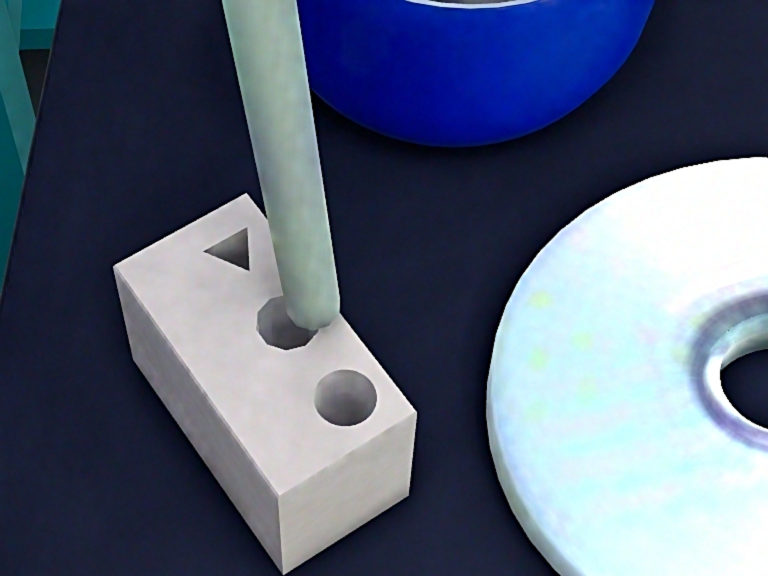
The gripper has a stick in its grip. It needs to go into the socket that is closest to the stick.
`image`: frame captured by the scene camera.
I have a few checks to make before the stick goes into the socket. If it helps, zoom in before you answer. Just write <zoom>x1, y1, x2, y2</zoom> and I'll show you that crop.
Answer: <zoom>200, 180, 400, 380</zoom>
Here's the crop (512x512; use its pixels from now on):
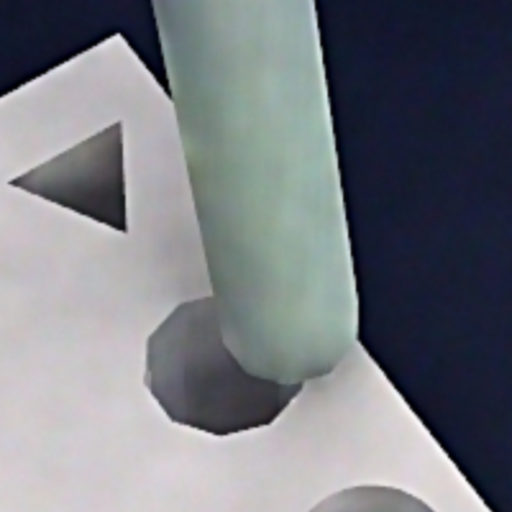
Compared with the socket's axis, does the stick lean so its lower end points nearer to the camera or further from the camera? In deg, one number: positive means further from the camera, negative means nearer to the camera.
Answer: 1
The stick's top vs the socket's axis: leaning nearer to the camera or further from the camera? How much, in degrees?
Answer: Nearer, 1 deg
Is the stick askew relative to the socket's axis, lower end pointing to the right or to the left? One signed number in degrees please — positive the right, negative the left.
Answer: 4
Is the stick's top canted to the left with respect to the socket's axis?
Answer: Yes
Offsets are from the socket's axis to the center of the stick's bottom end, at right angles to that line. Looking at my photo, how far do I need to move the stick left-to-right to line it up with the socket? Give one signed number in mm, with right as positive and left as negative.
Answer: -6 mm
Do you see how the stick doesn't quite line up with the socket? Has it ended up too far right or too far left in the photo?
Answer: It's ended up too far right.
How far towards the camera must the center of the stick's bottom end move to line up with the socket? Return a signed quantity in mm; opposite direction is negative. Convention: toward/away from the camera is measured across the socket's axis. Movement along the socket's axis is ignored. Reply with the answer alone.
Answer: 3
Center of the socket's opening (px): (224, 363)
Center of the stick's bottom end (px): (290, 323)
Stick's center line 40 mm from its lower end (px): (251, 99)
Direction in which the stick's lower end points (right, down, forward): [0.05, 0.48, 0.87]
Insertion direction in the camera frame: [-0.03, 0.51, 0.86]
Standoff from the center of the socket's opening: 2 mm
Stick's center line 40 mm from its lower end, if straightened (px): (286, 87)
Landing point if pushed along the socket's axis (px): (290, 331)
